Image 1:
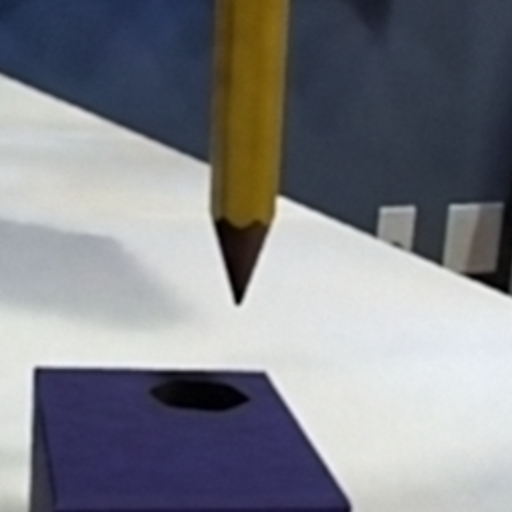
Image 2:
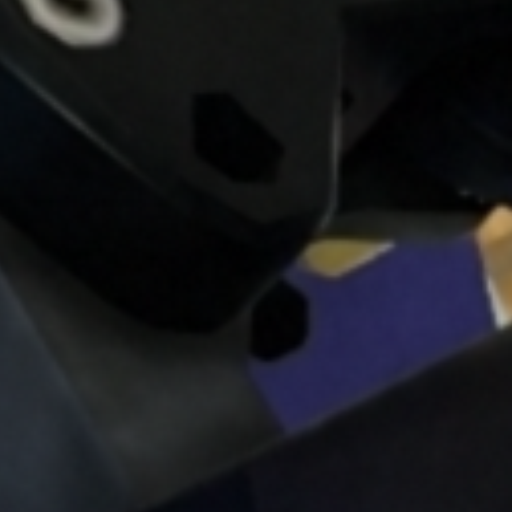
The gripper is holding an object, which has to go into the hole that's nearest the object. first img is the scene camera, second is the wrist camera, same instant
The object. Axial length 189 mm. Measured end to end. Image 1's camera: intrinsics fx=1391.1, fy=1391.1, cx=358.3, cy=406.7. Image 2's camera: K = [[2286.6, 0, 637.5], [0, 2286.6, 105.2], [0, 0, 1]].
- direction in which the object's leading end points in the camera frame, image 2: [-0.50, 0.29, 0.82]
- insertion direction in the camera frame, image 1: [-0.10, 0.95, 0.31]
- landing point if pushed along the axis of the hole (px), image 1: (230, 398)

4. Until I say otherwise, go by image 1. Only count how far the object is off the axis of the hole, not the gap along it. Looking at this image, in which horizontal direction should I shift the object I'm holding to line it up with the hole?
To the left.
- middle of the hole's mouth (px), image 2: (267, 316)
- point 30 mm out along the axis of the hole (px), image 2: (346, 260)
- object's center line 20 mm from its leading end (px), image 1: (245, 145)
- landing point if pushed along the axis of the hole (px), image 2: (268, 288)
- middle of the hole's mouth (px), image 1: (199, 395)
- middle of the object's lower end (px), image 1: (238, 306)
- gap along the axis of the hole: 12.1 mm
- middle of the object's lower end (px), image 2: (298, 266)

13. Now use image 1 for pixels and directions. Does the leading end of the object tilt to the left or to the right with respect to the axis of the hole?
right

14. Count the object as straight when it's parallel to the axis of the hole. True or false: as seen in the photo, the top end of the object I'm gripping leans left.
True

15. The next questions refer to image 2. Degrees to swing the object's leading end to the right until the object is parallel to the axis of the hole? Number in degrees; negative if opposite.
+2

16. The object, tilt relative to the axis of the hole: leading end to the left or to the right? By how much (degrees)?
2° left
